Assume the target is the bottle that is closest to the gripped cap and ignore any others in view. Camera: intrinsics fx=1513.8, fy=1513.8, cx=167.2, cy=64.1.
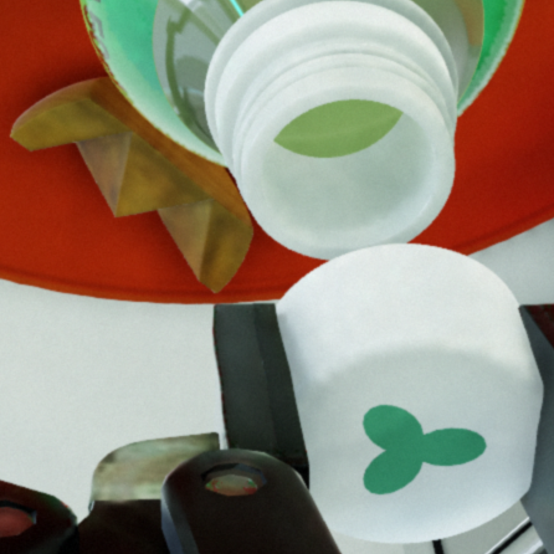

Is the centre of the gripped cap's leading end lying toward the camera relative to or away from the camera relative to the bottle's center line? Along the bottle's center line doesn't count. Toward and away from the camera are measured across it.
Away

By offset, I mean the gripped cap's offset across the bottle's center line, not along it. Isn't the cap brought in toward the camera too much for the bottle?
No

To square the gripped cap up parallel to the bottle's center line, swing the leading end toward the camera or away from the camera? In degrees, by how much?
Away, 1°

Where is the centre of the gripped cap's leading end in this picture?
(391, 345)

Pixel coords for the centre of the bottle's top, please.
(349, 177)

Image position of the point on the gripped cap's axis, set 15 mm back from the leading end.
(412, 440)

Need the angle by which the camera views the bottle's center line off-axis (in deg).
35°

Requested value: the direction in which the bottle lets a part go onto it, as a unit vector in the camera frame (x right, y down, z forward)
[-0.02, -0.49, 0.87]

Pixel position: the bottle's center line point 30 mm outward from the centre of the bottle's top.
(386, 341)

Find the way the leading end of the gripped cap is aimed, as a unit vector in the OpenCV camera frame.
[-0.02, -0.51, 0.86]

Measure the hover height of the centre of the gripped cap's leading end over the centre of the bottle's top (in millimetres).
14.6 mm

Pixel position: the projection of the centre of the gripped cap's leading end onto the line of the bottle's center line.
(365, 250)

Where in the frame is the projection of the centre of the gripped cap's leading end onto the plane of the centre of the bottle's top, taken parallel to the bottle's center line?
(373, 268)
